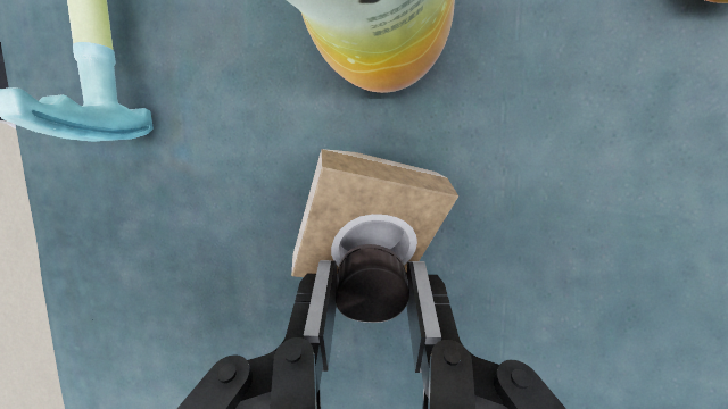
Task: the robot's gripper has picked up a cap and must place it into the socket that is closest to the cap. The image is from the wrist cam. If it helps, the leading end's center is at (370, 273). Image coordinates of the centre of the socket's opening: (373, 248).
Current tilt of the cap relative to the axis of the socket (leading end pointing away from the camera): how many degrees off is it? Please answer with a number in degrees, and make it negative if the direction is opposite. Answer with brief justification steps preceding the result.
If it were straight, the cap would be seen about 51° from end-on
It's seen about 36° from end-on
Its rear end leans 51 - 36 = 15° closer to the camera, so its leading end points farther from the camera
Answer: 15

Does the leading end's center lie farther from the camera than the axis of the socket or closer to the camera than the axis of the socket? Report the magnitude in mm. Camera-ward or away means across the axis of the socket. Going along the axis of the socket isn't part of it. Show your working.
Leading end at (370, 273), socket at (373, 248)
Gap along the axis ≈ 4.9 mm
Pushed straight in, it lands at (369, 264)
Its miss has a component of 15.2 px farther from the camera
Scale that way ≈ 1.48 px/mm
Offset = 15.2 / 1.48 = 10.3 mm
Answer: farther, 10.3 mm

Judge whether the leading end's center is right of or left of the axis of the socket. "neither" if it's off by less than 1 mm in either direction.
left

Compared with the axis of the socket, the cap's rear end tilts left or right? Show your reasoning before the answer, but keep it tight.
Leading end at (370, 273)
10 mm back along its center line: (371, 287)
If it were straight, that would be at (374, 291)
The difference has a component of 1.9 px left
At about 2.35 px/mm, that's 1.9 / 2.35 = 0.8 mm
Its rear end leans asin(0.8 / 10) = 5° that way, so its leading end points right
Answer: left
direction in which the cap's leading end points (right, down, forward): [0.00, -0.39, 0.92]
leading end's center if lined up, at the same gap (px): (375, 256)
